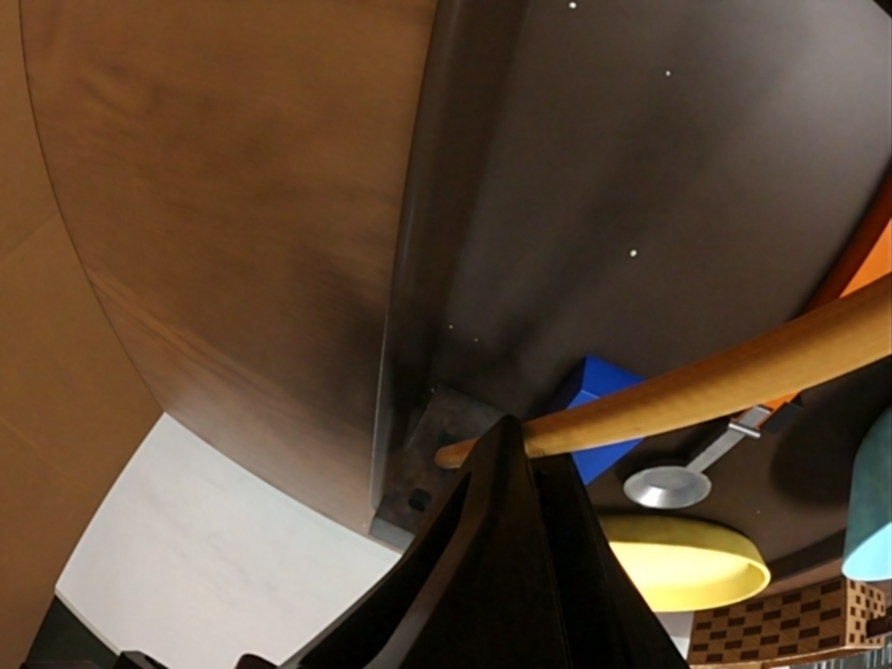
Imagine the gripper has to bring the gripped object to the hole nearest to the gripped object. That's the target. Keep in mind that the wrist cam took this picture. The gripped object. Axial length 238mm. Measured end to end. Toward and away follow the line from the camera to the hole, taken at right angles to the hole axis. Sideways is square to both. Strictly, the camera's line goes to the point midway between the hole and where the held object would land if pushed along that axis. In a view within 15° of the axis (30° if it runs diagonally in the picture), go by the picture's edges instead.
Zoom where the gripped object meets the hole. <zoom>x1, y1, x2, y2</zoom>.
<zoom>390, 420, 490, 520</zoom>
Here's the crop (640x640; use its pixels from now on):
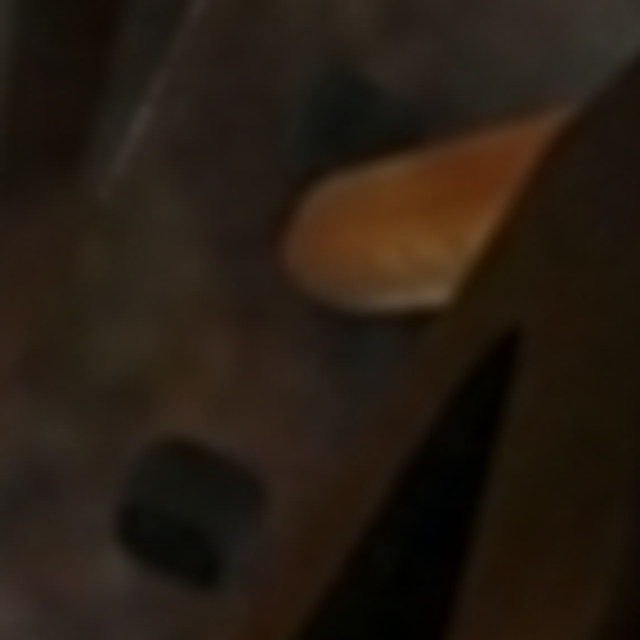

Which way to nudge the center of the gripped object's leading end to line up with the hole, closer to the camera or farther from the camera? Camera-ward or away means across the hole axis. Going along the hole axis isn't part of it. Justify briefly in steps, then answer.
Leading end at (342, 245), hole at (356, 139)
Gap along the axis ≈ 2.2 mm
Pushed straight in, it lands at (333, 259)
Its miss has a component of 114.4 px closer to the camera
Scale that way ≈ 15.2 px/mm
Offset = 114.4 / 15.2 = 7.5 mm
Answer: Farther

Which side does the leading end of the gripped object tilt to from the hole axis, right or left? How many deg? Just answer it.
Left, 12 deg

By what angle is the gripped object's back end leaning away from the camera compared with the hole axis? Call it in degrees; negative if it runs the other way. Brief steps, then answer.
Leading end at (342, 245)
10 mm back along its center line: (396, 235)
If it were straight, that would be at (384, 179)
The difference has a component of 37.7 px closer to the camera
At about 16.58 px/mm, that's 37.7 / 16.58 = 2.3 mm
Its back end leans asin(2.3 / 10) = 13° that way, so its leading end points farther from the camera
Answer: -13
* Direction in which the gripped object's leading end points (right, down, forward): [-0.29, 0.35, 0.89]
